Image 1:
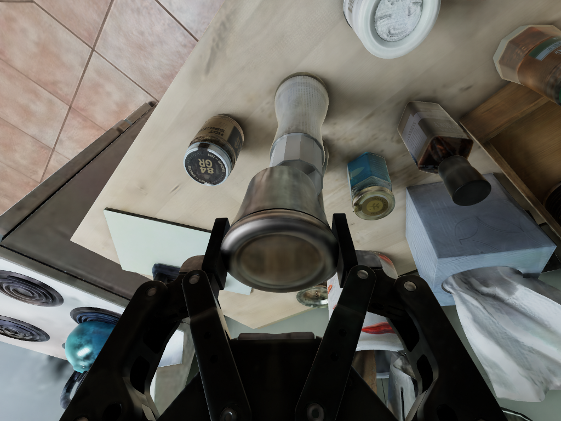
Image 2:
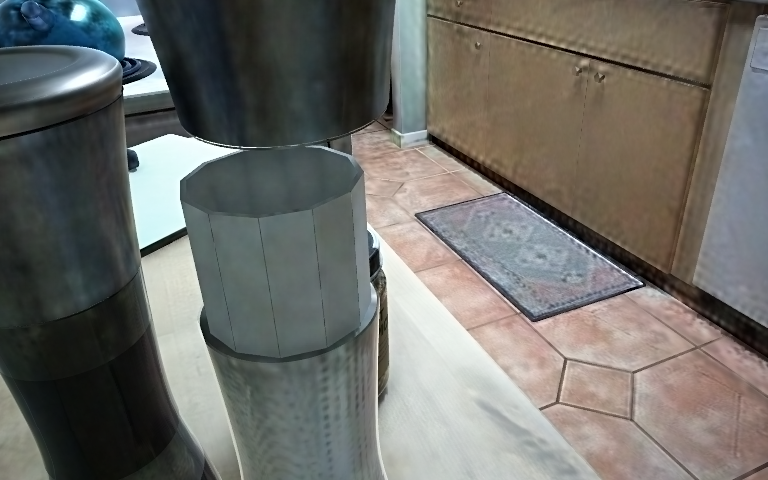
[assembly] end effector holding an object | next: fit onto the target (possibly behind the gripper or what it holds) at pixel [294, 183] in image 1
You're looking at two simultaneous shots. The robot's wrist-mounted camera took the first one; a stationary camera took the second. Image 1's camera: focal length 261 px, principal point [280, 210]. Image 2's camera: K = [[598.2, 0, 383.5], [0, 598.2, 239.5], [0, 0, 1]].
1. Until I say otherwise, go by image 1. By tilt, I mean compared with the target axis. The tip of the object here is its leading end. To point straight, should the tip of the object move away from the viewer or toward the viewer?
toward

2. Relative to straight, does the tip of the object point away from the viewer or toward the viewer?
away

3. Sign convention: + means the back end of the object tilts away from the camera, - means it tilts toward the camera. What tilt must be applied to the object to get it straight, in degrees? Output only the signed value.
+1.8

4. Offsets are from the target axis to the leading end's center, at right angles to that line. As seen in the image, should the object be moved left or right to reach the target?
Right

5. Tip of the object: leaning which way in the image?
Left

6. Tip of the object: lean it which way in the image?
Right
